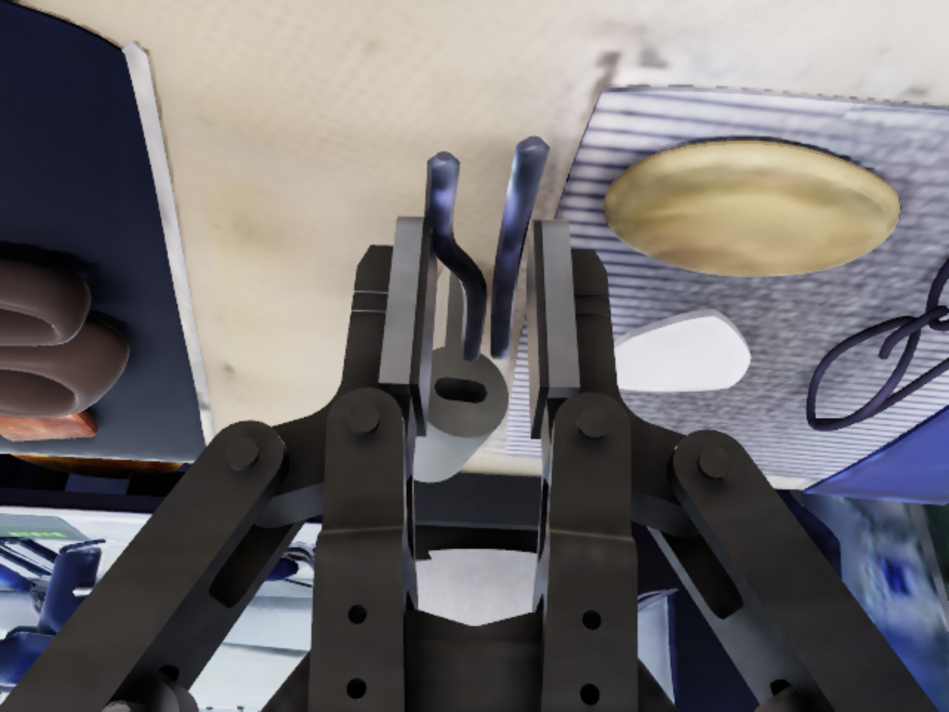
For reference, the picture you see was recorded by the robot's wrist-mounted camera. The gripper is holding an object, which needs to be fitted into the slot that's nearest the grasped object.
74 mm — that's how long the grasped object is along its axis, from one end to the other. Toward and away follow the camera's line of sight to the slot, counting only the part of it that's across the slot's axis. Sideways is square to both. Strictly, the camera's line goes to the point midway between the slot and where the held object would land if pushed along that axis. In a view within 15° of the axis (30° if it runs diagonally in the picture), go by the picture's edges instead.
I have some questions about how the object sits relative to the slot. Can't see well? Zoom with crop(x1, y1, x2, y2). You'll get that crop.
crop(350, 210, 570, 430)
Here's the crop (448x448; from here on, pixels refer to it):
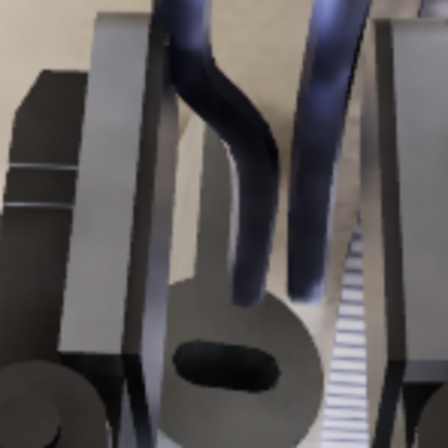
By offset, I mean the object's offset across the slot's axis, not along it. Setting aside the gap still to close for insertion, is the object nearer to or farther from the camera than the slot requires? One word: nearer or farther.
farther
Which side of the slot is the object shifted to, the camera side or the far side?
The far side, 3.8 mm.
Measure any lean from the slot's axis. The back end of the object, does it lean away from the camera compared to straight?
No
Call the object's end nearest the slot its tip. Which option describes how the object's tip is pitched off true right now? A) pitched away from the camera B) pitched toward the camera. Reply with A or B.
A
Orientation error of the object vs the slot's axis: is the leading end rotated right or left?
Right
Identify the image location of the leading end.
(274, 298)
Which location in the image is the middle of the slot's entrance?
(226, 366)
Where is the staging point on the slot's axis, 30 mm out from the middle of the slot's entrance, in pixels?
(305, 253)
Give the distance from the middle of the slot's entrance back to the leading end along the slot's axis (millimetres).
13.4 mm
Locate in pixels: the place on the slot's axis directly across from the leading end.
(259, 320)
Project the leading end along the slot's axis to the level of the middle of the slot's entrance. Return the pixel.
(241, 346)
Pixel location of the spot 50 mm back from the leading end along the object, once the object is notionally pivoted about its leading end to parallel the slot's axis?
(442, 58)
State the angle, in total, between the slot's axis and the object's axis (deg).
15°
